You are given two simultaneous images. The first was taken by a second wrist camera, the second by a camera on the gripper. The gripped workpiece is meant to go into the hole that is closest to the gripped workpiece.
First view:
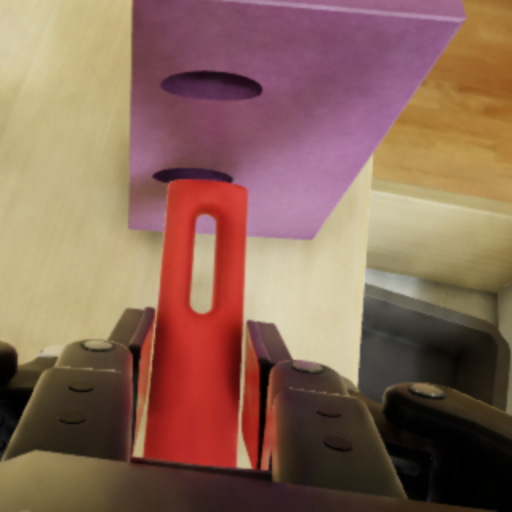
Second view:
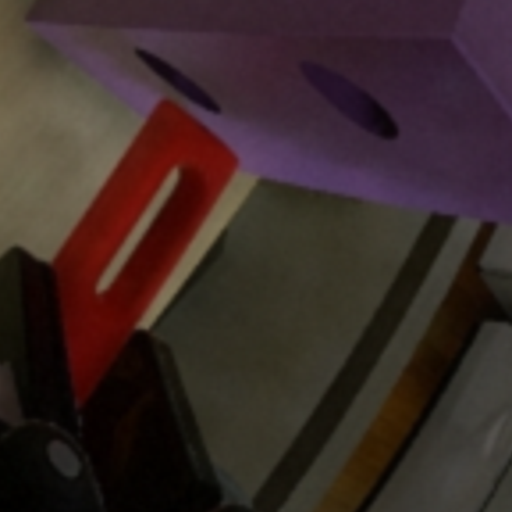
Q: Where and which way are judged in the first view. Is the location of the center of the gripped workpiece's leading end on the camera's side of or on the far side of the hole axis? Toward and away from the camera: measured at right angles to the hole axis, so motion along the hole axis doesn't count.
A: Camera's side
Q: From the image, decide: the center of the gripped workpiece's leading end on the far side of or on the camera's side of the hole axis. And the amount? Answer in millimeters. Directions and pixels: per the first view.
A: 8.9 mm to the camera's side
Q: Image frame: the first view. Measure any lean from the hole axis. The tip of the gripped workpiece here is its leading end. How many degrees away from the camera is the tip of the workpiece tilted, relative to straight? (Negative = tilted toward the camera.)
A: -2°
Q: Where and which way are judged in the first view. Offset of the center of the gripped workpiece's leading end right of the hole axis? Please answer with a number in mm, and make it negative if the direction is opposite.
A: 4.5
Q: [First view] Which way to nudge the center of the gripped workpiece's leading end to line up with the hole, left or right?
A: Left
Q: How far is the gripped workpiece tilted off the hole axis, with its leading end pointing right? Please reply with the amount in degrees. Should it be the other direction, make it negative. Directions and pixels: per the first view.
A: 4
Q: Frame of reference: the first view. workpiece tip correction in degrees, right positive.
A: -4
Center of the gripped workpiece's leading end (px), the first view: (209, 182)
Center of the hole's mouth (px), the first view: (193, 177)
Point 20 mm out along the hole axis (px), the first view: (191, 241)
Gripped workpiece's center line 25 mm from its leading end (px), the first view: (202, 271)
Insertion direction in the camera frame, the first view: [0.02, -0.88, 0.47]
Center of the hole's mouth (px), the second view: (180, 82)
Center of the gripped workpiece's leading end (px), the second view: (206, 127)
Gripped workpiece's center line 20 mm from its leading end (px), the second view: (146, 219)
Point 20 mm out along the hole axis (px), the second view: (129, 172)
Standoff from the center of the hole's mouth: 6.6 mm
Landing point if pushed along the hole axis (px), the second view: (223, 97)
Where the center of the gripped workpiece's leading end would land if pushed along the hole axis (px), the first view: (209, 161)
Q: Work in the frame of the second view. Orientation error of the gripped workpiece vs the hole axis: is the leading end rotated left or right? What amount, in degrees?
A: 4° right
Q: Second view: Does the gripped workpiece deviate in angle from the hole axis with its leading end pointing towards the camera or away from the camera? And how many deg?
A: 0°
